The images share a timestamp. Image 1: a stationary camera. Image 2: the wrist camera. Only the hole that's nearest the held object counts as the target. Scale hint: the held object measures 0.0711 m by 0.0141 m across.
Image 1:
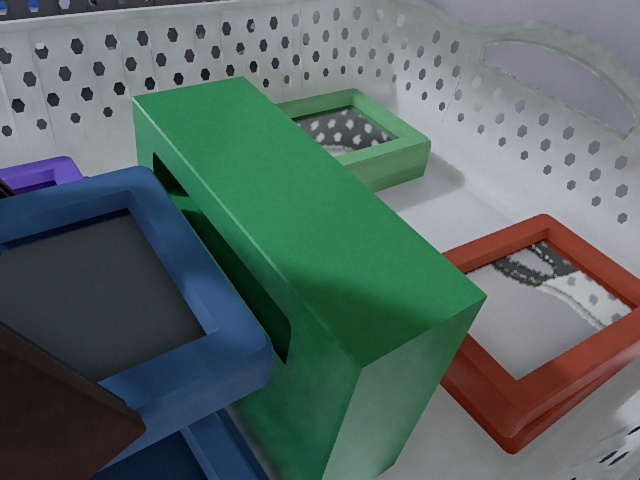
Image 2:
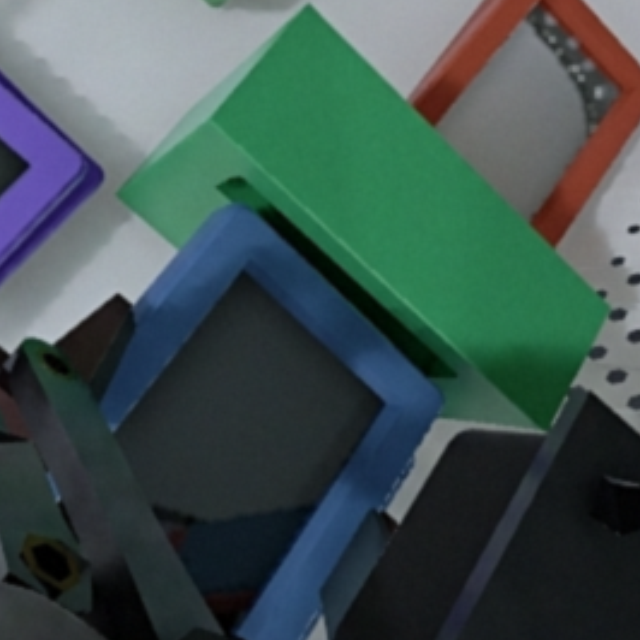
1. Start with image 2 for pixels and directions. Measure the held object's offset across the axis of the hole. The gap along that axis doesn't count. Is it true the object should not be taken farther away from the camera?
Yes

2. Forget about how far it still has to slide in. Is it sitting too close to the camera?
No

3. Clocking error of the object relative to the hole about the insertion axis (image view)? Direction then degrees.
CW 2 deg

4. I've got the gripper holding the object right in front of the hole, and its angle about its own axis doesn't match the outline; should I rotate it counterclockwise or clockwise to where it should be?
Rotate it 2° counterclockwise.

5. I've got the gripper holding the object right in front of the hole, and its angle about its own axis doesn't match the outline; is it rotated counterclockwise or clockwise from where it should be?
It's rotated 2° clockwise from where it should be.

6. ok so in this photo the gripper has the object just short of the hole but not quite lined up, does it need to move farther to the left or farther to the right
farther to the left

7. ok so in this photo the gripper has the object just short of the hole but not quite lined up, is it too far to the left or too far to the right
too far to the right

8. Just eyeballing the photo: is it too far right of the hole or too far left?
It's too far right.
